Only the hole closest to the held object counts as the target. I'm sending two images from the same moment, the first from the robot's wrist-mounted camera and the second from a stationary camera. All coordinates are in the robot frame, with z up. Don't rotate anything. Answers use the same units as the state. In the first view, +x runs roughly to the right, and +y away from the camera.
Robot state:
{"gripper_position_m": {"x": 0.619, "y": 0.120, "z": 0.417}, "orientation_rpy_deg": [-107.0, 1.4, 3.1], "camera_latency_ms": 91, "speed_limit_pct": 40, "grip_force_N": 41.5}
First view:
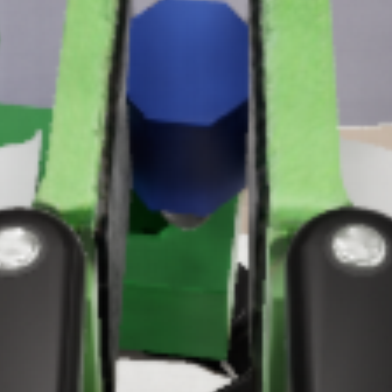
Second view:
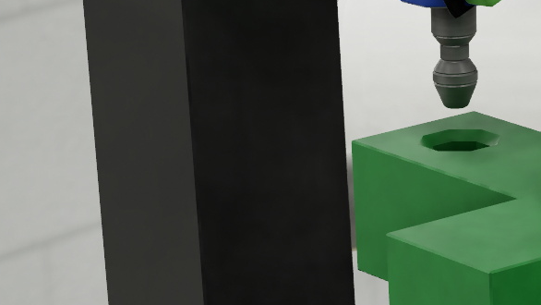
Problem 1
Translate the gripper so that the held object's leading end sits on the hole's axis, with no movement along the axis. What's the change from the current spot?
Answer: {"x": -0.006, "y": 0.004, "z": 0.000}
